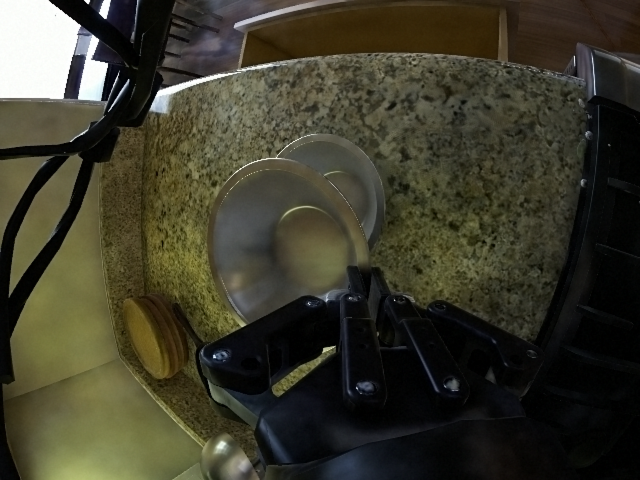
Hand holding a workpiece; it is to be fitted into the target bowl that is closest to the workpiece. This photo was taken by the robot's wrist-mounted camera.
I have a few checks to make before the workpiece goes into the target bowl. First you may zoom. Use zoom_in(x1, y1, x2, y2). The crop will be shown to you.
zoom_in(200, 80, 520, 400)
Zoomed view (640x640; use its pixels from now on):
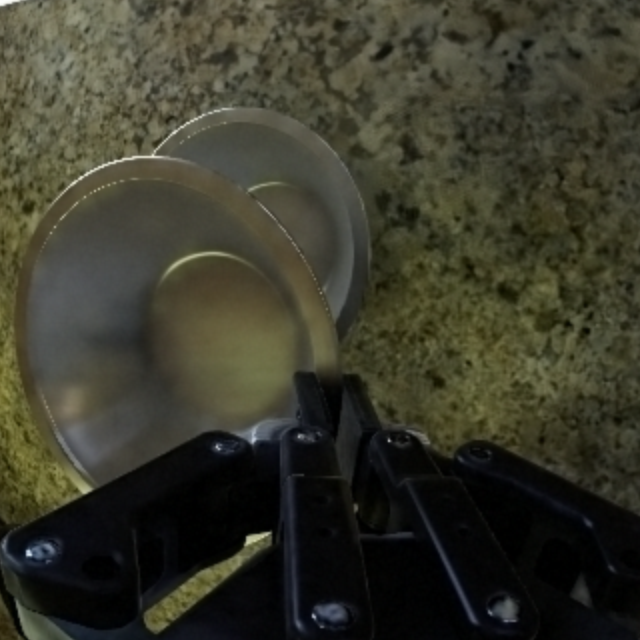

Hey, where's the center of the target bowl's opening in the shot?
(230, 250)

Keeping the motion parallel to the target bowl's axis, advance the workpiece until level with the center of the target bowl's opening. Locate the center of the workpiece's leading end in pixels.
(272, 322)

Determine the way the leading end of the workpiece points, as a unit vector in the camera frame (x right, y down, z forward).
[0.50, -0.17, 0.85]

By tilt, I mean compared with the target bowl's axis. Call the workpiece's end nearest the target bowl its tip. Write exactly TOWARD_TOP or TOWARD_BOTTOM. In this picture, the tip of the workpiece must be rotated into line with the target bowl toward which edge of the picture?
TOWARD_BOTTOM

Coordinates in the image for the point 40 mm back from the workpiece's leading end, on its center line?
(158, 362)

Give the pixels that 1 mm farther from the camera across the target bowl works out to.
1.8

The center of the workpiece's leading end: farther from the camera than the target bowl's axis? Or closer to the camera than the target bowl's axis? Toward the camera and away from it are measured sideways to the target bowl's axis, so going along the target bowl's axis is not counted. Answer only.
Closer

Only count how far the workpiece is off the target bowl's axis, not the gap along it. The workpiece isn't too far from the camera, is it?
No, it isn't.

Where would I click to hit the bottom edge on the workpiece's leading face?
(238, 427)

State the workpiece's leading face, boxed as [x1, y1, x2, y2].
[147, 246, 304, 426]

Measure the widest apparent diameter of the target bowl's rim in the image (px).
257 px

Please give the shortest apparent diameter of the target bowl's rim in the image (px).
220 px

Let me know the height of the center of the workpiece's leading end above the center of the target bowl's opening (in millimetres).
46.5 mm

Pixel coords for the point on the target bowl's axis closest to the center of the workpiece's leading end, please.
(171, 255)
